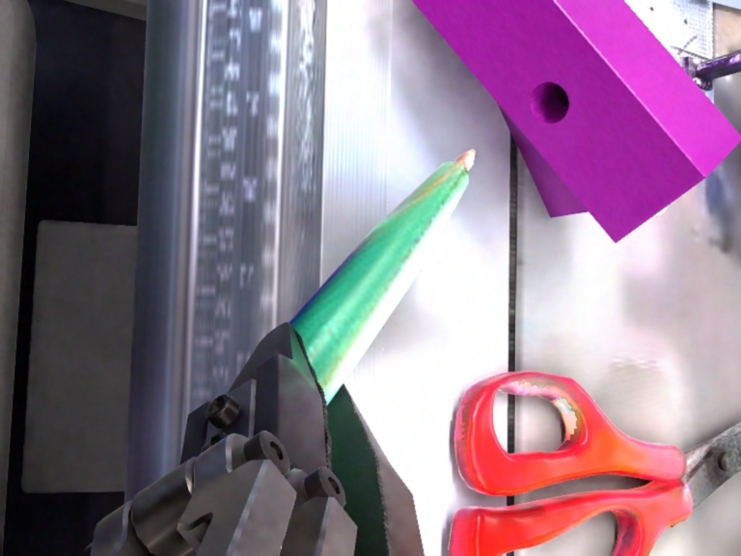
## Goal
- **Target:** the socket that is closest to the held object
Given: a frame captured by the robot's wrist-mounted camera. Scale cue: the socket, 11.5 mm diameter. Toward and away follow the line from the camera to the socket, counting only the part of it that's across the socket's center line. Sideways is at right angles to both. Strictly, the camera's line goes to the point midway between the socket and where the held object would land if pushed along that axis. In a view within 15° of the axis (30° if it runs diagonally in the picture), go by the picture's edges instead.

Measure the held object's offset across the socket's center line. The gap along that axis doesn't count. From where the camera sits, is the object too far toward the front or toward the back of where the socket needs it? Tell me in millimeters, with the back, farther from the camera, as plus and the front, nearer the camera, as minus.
+4.4 mm

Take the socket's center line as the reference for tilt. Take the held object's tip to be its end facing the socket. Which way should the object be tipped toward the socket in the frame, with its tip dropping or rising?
dropping

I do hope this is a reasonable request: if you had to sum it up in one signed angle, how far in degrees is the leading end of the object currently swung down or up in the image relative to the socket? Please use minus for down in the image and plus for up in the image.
+18°

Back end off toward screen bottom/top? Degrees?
Toward screen bottom, 18°

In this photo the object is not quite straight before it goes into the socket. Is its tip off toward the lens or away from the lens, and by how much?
Toward the lens, 17°

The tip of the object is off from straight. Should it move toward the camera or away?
away

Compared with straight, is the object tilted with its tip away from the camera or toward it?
It's tilted with its tip toward the camera.

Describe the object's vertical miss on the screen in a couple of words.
Too far down

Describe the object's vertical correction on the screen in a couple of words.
Move it up
